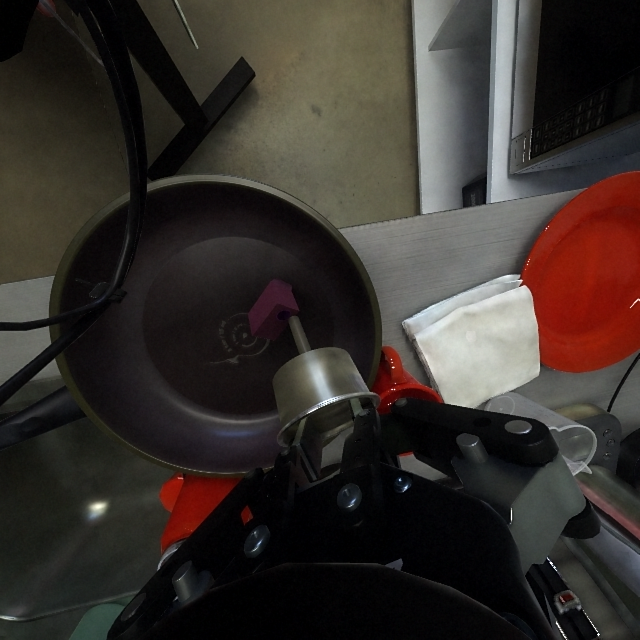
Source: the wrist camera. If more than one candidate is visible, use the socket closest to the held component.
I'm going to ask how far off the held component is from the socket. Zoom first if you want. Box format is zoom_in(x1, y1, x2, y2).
zoom_in(240, 280, 340, 380)
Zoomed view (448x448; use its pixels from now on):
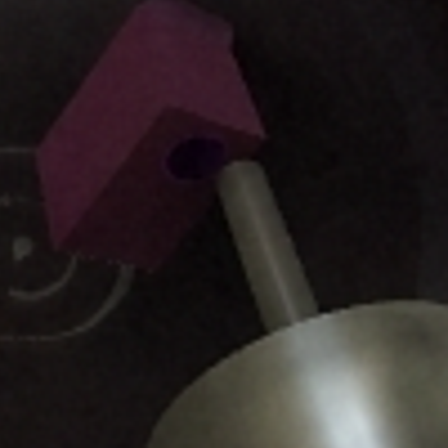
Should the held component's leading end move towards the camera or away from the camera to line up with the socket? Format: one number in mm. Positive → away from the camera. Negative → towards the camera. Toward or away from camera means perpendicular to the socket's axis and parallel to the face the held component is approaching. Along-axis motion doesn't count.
-8.6
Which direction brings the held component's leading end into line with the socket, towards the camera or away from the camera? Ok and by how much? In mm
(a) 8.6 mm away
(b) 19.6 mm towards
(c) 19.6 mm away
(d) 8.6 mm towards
d
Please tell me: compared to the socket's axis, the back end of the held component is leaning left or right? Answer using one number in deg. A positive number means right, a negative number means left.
0
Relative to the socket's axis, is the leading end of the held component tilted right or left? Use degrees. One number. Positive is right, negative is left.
0
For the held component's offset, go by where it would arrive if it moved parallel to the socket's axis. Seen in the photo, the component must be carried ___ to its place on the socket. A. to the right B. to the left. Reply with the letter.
B
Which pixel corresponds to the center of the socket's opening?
(196, 158)
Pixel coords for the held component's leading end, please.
(239, 177)
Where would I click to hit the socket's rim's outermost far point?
(204, 178)
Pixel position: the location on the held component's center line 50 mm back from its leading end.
(315, 384)
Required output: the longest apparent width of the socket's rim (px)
61 px
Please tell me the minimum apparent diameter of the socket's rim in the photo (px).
42 px
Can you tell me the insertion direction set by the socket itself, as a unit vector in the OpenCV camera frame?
[-0.33, -0.70, 0.63]
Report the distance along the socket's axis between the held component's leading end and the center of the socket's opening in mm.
0.6 mm
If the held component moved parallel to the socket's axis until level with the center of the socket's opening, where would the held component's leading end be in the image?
(238, 175)
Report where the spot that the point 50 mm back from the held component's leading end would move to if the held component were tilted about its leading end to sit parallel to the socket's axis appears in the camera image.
(314, 383)
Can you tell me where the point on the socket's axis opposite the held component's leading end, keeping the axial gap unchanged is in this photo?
(197, 161)
